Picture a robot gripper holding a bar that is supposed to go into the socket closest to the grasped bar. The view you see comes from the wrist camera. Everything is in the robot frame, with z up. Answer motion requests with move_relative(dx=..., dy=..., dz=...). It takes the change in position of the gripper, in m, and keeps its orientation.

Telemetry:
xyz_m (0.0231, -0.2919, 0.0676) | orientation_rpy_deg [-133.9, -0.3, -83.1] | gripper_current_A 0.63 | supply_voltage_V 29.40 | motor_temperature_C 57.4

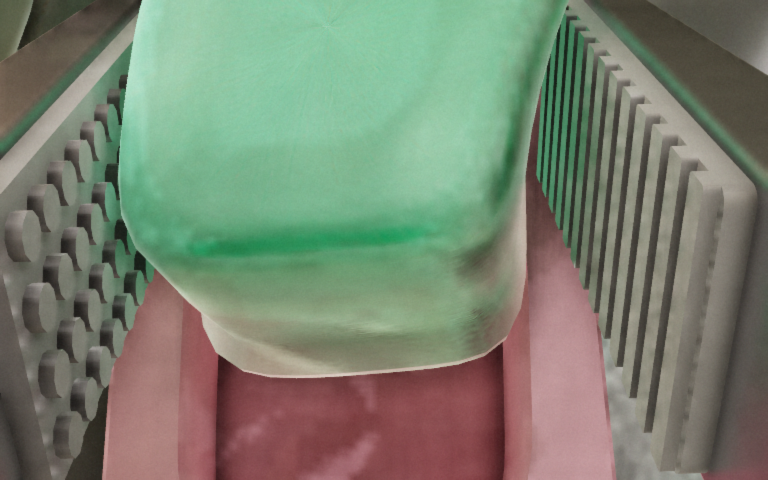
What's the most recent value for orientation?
[-133.9, -0.3, -83.1]
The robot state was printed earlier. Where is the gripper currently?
(0.0231, -0.2919, 0.0676)
